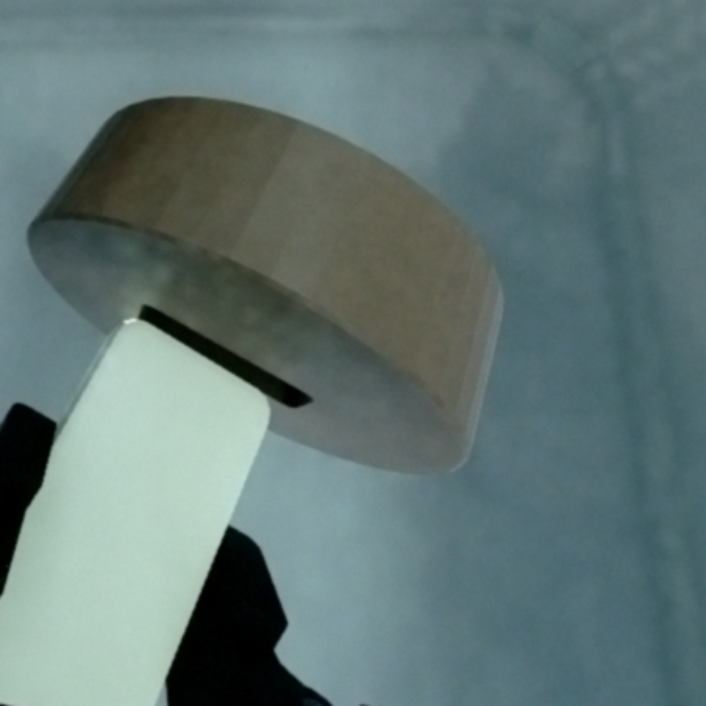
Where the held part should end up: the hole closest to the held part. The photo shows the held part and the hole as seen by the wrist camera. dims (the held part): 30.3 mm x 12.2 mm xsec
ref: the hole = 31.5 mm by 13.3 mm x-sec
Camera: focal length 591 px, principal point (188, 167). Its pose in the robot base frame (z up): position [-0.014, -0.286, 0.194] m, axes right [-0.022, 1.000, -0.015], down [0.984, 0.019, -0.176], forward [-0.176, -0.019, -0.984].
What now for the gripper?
Twist the held part 8.2 deg counterclockwise, as seen from its tail end. Shift the held part 3.8 mm right and 4.9 mm towards the camera. Then slide it straight in.
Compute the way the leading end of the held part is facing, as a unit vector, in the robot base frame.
[-0.84, 0.43, -0.33]
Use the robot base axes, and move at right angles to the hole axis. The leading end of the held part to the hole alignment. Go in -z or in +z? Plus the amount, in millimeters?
4.9 mm +z
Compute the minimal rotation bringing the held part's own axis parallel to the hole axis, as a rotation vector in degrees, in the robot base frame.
[0, -1, 0]
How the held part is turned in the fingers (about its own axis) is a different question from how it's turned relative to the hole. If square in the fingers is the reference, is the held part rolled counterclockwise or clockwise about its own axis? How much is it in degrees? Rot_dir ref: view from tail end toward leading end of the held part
3.2 deg counterclockwise
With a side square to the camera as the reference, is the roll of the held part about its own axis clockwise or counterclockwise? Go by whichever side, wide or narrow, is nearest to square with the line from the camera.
Clockwise
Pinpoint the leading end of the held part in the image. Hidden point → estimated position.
(195, 357)
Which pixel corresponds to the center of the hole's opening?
(220, 357)
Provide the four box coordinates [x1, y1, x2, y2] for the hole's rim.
[136, 301, 318, 409]
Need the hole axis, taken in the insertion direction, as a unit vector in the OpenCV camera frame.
[0.45, -0.75, 0.48]
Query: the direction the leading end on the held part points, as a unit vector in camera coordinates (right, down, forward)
[0.45, -0.76, 0.47]
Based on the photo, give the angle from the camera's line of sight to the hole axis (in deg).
75.6
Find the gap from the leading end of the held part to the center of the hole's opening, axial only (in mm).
0.8
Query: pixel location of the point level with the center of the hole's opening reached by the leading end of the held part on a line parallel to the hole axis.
(197, 353)
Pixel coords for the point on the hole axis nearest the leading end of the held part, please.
(218, 362)
